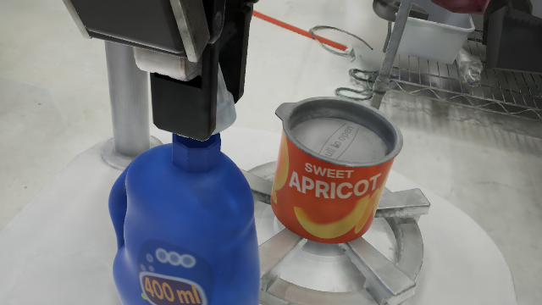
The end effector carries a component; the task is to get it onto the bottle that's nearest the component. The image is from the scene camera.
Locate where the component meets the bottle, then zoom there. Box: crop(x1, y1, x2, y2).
crop(120, 70, 250, 200)
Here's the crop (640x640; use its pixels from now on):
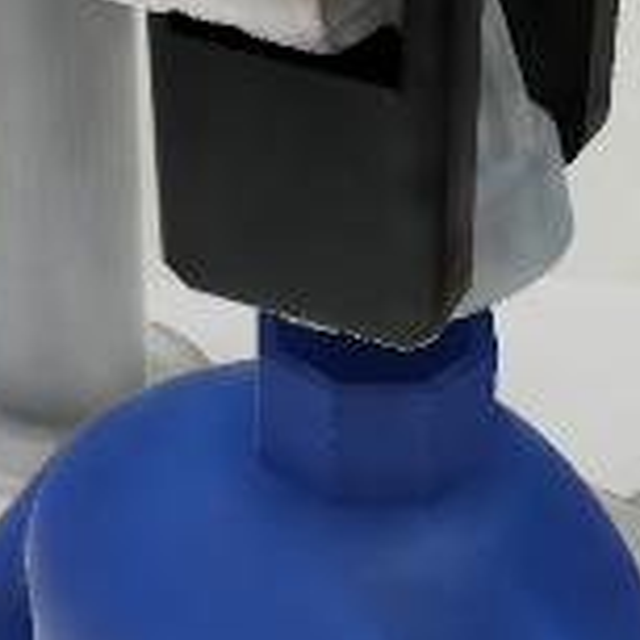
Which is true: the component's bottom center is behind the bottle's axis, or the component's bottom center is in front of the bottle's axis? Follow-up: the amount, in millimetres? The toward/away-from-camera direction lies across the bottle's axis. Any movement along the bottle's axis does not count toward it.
Behind, 0.1 mm
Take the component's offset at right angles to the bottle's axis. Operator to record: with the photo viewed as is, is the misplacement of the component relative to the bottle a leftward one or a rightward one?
Rightward
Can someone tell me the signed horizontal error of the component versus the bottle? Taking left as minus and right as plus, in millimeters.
+2.8 mm
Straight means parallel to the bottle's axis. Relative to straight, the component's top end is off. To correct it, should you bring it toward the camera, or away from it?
toward
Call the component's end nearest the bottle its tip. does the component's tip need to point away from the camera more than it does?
yes
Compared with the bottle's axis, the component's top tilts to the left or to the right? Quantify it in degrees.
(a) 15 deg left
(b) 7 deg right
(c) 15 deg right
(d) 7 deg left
a
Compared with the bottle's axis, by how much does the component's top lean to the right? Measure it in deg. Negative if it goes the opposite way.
-15
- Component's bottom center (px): (418, 257)
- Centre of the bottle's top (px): (378, 322)
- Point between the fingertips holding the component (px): (398, 204)
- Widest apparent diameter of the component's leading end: 322 px
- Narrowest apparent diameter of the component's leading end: 137 px
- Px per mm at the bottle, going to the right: 13.0
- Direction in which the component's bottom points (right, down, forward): [0.15, 0.85, 0.50]
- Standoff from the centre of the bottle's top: 6.2 mm
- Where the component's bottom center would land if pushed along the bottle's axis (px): (415, 323)
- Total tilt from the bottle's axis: 17 deg
